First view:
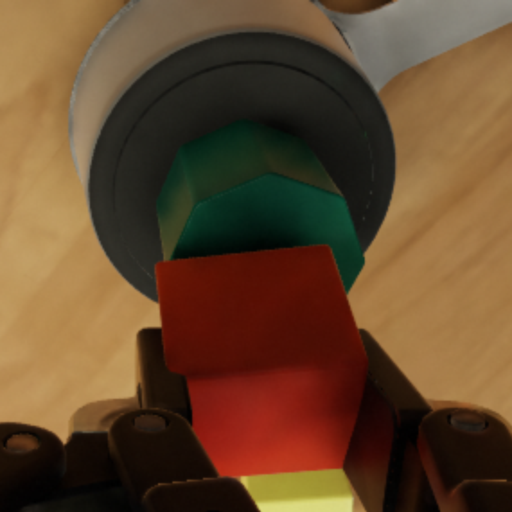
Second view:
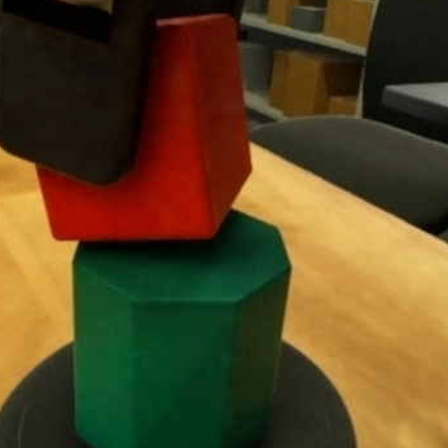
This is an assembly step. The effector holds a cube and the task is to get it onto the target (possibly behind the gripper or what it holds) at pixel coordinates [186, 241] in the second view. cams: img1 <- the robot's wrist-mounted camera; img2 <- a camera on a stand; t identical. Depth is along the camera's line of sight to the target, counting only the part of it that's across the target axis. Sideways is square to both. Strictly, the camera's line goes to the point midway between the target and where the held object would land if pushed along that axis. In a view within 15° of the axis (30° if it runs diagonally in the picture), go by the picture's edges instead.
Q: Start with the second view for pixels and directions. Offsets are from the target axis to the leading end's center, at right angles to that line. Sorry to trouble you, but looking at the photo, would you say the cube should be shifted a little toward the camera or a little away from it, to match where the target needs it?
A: toward

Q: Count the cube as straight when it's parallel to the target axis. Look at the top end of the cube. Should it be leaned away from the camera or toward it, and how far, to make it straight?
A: Toward the camera, 5 degrees

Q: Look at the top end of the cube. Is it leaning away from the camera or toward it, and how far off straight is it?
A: Away from the camera, 5 degrees

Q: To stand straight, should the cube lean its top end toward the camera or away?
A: toward

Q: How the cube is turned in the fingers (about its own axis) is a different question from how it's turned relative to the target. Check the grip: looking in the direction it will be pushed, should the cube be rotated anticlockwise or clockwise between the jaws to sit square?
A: It should be rotated clockwise between the jaws.

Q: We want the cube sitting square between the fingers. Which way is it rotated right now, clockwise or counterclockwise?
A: Right now it's rotated counterclockwise, by 7°.

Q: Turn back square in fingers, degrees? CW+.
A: +7°

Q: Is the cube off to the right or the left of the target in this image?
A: The left

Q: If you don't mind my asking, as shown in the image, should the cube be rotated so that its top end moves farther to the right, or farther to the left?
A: Its top end should move 11° farther to the right.

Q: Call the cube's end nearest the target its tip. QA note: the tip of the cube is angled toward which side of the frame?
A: Right
